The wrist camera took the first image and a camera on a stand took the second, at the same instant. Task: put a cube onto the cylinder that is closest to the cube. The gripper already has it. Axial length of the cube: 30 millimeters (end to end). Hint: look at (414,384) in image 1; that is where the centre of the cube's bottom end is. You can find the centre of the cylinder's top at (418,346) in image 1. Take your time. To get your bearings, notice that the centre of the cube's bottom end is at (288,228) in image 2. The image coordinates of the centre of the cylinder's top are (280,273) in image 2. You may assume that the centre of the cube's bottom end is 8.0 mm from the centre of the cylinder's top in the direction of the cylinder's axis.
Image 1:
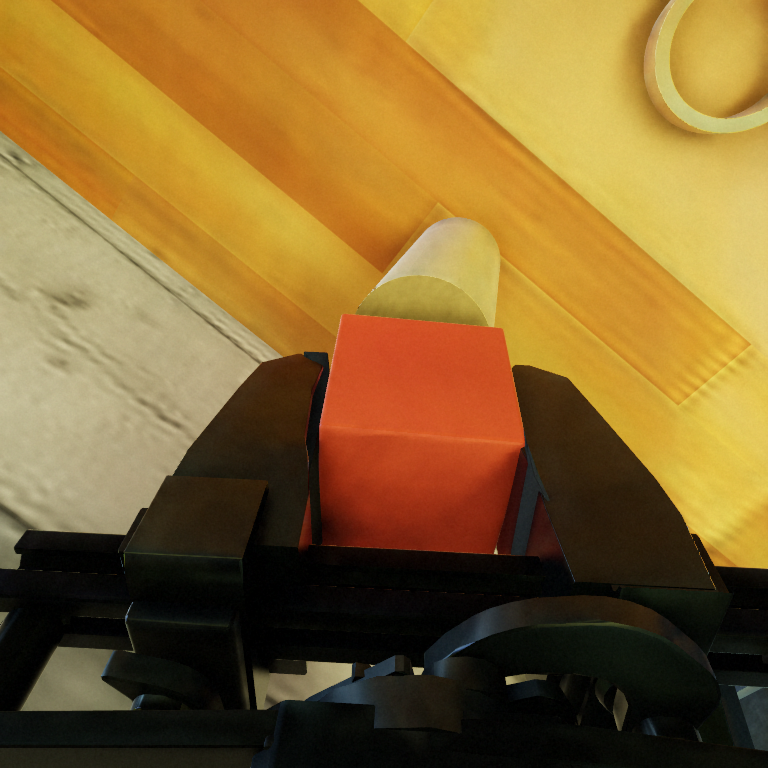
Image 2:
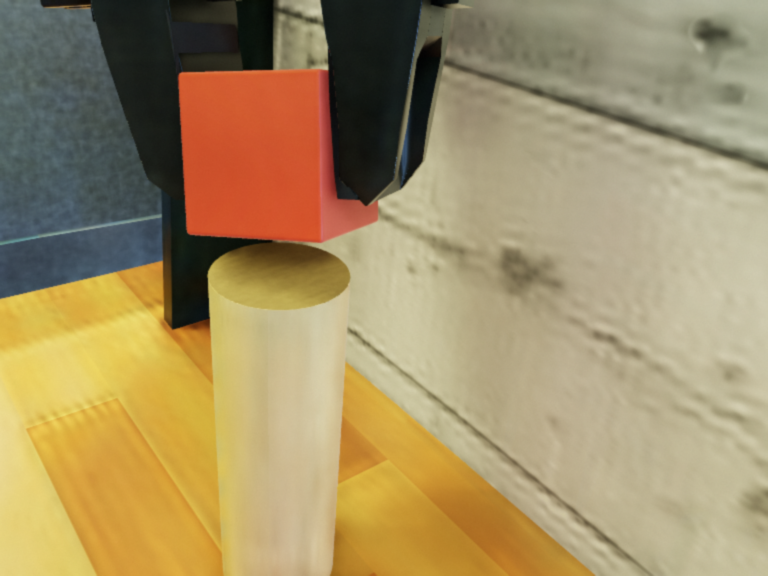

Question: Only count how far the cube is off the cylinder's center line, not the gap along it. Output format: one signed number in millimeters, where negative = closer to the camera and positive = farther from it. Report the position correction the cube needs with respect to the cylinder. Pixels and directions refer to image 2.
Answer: -5
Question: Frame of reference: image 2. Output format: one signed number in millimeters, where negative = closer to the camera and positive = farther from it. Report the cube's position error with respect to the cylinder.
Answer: 5
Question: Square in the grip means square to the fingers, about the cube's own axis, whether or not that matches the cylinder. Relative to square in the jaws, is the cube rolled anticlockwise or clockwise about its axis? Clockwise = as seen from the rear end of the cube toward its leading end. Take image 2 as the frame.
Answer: Clockwise
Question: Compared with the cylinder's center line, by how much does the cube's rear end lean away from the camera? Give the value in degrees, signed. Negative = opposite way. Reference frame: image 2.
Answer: 16
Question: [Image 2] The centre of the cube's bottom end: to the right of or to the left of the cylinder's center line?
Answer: Right
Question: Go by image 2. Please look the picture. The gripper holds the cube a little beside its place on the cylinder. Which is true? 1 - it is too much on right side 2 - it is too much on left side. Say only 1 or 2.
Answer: 1
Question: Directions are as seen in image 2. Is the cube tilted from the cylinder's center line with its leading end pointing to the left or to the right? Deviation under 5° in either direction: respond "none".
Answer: none
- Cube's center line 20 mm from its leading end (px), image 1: (413,456)
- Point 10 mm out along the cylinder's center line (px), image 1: (411,363)
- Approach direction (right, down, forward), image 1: [0.19, -0.38, 0.91]
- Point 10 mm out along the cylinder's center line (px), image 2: (280,229)
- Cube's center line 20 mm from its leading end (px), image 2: (284,129)
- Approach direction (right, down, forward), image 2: [-0.08, 0.87, 0.49]
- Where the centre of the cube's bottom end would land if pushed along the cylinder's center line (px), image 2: (287,262)
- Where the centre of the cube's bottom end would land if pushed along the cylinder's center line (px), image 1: (419,369)
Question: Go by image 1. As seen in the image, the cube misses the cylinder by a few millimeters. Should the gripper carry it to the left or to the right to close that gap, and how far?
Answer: To the left, 2 mm
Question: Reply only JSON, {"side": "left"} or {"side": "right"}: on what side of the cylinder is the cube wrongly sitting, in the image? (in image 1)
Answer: {"side": "right"}
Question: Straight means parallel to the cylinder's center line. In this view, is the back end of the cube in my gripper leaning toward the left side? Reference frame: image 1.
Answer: No
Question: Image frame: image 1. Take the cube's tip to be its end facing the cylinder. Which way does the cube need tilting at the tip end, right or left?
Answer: Right
